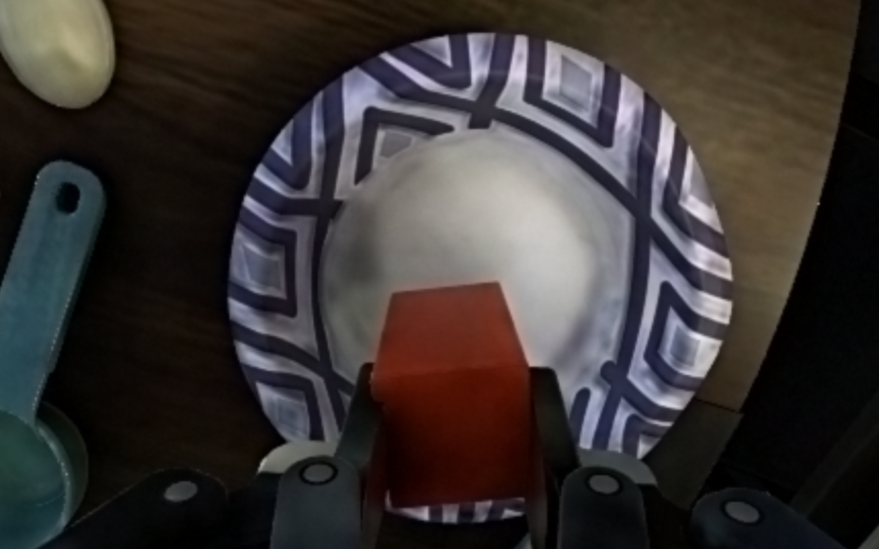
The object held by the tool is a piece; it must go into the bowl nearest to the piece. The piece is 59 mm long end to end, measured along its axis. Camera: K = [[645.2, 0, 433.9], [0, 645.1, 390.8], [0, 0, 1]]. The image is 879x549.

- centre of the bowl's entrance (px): (474, 316)
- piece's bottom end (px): (450, 337)
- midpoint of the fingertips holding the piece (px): (457, 403)
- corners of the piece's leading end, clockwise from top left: (389, 291), (500, 279), (507, 381), (404, 391)
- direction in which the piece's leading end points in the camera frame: [0.00, -0.41, 0.91]
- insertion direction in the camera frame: [0.03, -0.41, 0.91]
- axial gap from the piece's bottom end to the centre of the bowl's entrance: 19.9 mm
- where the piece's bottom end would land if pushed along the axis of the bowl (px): (450, 316)
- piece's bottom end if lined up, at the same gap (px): (476, 338)
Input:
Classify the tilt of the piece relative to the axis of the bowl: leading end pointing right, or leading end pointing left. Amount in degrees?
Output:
left, 1°
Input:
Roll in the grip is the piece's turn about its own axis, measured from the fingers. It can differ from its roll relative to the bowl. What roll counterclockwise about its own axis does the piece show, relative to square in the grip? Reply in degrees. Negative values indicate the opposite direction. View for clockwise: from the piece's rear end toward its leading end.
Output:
8
